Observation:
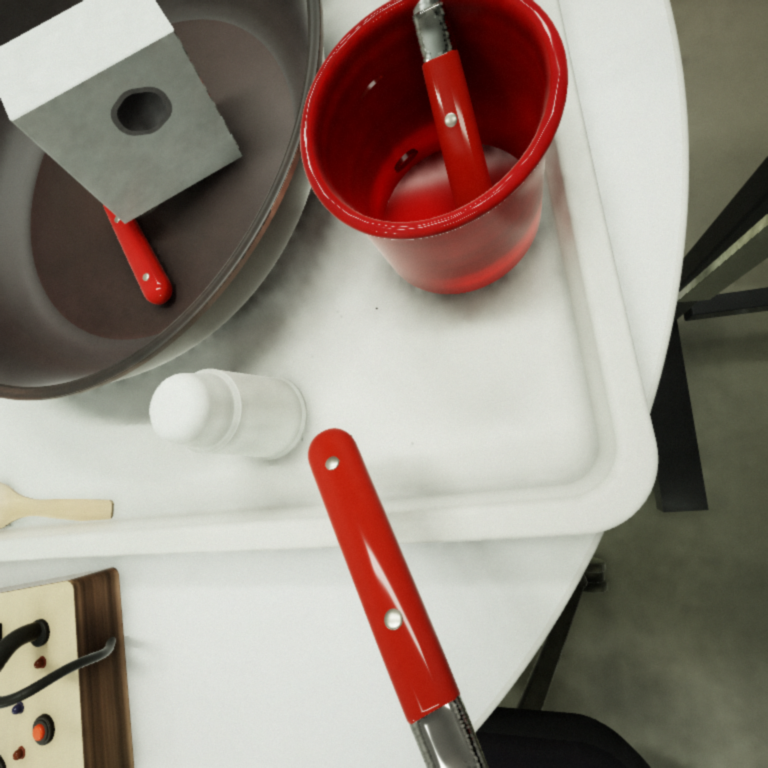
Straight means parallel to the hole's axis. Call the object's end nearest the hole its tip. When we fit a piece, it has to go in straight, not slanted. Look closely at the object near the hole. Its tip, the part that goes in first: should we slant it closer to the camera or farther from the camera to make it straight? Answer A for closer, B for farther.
A

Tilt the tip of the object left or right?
Left

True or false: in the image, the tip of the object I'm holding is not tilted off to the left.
True

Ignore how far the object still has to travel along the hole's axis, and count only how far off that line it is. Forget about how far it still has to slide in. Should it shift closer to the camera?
No
